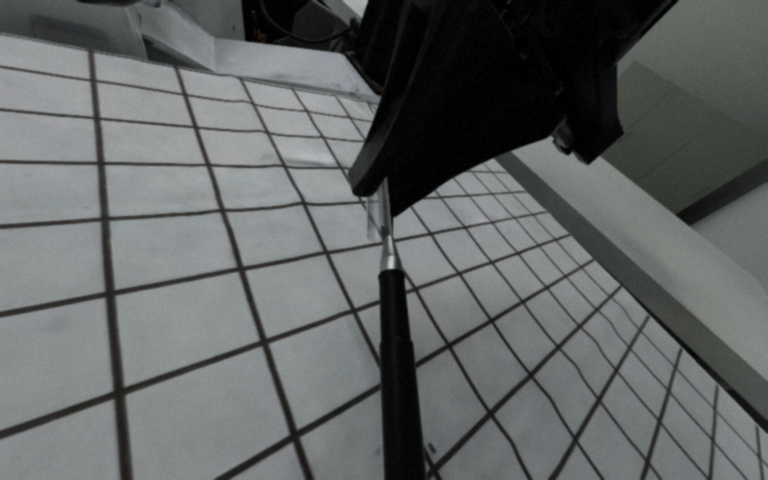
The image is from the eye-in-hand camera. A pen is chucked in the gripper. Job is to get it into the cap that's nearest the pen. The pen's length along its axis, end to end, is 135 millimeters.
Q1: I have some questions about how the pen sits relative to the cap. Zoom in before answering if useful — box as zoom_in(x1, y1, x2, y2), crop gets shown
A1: zoom_in(330, 200, 460, 330)
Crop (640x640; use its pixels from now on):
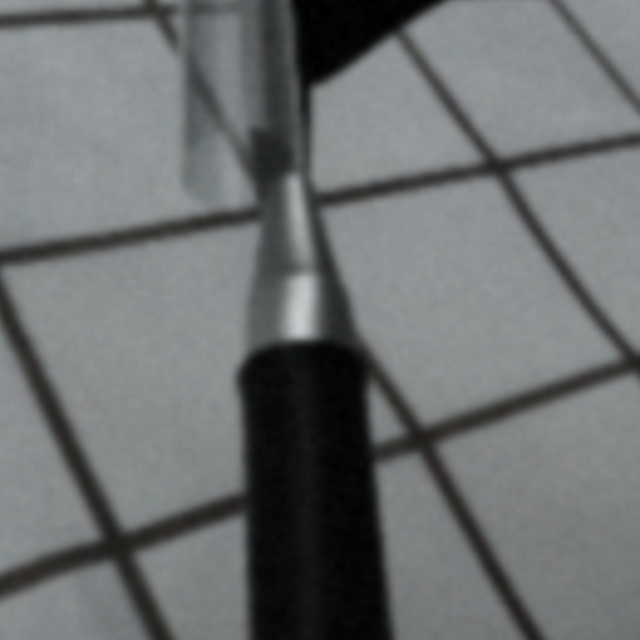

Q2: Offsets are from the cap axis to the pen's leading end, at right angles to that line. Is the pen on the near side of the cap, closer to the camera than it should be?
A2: Yes

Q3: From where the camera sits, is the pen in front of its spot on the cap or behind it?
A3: in front

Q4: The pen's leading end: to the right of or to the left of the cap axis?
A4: right

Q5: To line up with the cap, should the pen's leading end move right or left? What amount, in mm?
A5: 3.4 mm left

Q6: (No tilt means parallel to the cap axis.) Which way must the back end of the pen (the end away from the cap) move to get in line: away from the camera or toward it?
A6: Toward it

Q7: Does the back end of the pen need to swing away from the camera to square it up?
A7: No

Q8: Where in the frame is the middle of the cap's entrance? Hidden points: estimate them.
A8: [242, 171]

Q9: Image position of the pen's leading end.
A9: [289, 187]

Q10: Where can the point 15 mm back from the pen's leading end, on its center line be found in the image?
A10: [302, 368]

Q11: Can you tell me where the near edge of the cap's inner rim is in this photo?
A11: [239, 130]

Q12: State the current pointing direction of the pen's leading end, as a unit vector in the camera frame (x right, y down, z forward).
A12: [-0.04, -0.79, 0.62]

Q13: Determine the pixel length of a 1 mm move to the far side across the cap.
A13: 8.9

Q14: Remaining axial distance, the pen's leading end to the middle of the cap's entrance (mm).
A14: 6.8 mm

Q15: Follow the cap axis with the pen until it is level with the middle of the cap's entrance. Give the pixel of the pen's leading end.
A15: [284, 121]

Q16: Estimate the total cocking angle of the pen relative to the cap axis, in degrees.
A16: 4.1
